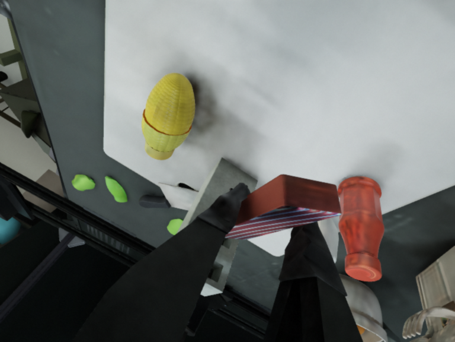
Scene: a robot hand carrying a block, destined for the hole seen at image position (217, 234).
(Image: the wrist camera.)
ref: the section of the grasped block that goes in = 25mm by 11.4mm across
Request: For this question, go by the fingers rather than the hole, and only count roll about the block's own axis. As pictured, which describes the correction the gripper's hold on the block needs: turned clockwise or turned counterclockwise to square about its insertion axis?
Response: It needs to be turned clockwise.

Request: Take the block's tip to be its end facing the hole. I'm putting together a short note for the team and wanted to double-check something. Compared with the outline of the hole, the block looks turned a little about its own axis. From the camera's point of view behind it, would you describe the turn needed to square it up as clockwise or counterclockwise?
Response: Clockwise

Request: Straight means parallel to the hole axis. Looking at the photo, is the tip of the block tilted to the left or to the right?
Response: To the right.

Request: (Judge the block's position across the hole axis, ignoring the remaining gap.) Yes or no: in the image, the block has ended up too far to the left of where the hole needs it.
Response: Yes

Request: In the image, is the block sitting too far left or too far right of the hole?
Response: Left

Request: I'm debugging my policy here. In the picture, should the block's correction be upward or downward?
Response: Upward

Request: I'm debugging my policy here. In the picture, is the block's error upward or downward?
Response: Downward

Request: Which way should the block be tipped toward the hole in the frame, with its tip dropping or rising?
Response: dropping

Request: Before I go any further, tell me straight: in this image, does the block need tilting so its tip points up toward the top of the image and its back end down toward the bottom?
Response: No

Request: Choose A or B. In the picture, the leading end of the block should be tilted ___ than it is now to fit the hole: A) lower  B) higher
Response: A
